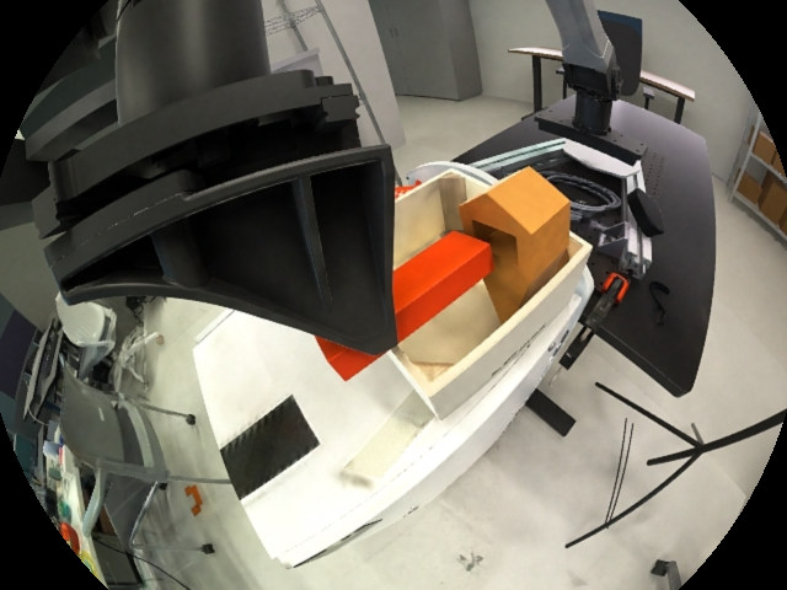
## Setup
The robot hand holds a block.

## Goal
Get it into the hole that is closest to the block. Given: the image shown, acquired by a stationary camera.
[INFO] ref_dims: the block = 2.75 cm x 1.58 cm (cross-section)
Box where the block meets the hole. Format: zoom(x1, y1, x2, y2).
zoom(400, 160, 570, 330)
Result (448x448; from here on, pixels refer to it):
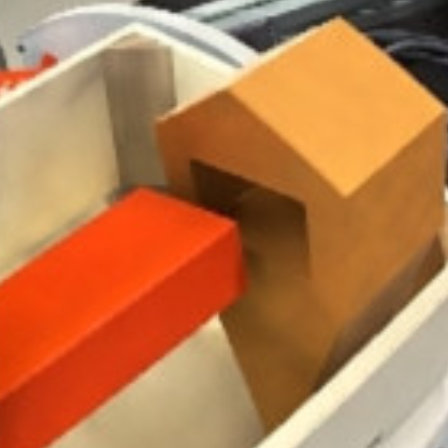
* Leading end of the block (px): [194, 234]
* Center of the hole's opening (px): [249, 216]
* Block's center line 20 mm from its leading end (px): [121, 288]
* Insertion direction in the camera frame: [0.79, -0.58, 0.20]
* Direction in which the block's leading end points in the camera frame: [0.80, -0.56, 0.21]
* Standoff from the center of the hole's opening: 6.0 mm
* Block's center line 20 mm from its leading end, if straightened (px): [122, 289]
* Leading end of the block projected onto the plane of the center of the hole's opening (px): [215, 219]
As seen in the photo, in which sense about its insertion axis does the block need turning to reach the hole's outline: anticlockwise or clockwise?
clockwise
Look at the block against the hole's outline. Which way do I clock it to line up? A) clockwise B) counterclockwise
A
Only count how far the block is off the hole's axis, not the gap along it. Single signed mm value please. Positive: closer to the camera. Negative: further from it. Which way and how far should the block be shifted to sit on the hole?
10.7
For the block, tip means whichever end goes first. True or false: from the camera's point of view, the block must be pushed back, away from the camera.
False
